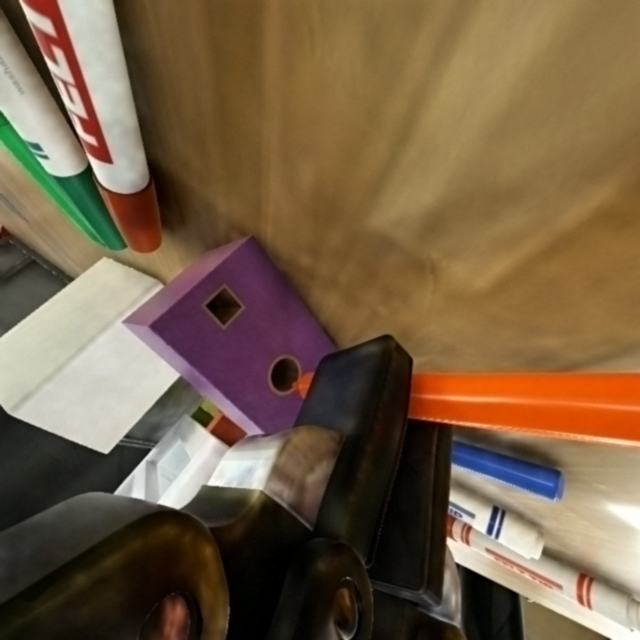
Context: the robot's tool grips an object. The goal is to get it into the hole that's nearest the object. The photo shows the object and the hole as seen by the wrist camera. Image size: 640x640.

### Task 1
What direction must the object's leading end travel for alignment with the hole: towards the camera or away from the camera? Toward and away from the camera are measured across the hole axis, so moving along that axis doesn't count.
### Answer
Towards

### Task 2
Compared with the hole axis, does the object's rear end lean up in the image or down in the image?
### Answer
Up

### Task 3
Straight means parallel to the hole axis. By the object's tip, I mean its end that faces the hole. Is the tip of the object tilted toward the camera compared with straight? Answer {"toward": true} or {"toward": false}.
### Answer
{"toward": false}

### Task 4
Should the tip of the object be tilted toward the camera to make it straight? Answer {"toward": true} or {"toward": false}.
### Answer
{"toward": true}

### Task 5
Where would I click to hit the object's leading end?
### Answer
(294, 385)

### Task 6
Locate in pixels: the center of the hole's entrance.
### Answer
(285, 374)

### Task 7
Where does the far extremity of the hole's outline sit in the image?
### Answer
(298, 378)

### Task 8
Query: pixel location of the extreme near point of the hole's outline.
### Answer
(271, 370)

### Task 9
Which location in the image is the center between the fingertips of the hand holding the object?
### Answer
(385, 381)

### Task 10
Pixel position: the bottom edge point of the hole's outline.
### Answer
(280, 391)

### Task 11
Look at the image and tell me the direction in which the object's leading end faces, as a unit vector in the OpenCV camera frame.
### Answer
[-0.60, 0.13, 0.79]

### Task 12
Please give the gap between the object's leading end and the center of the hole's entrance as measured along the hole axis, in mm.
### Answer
2.3 mm

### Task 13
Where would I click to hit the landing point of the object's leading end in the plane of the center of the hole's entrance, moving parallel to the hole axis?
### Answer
(289, 383)
